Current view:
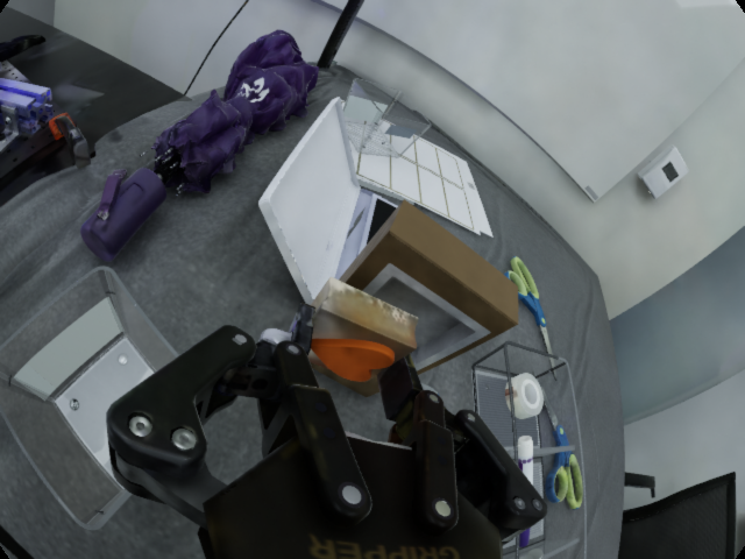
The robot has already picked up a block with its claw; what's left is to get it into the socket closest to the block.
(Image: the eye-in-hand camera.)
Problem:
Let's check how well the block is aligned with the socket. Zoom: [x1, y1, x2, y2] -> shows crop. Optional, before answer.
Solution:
[220, 140, 560, 480]
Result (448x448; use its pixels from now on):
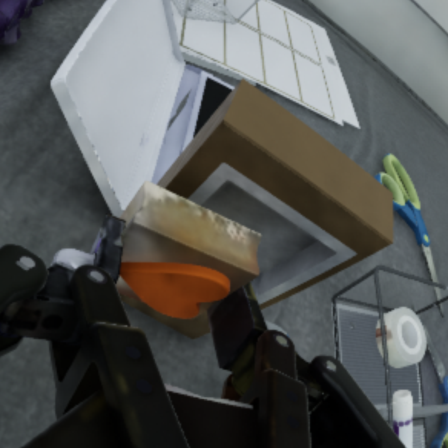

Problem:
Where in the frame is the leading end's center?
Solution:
[175, 240]

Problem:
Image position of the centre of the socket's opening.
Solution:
[244, 247]

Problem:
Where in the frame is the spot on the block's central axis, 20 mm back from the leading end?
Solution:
[166, 283]

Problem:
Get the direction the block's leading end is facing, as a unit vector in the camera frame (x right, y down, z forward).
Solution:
[0.13, -0.72, 0.68]

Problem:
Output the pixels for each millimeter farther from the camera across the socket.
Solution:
1.5

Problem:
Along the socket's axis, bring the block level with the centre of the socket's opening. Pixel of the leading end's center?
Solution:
[182, 224]

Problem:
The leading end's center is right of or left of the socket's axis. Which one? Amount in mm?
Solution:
left, 27.1 mm

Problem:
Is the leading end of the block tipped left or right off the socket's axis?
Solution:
left

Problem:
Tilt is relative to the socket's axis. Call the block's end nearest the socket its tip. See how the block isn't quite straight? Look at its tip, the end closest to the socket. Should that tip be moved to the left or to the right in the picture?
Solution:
Right
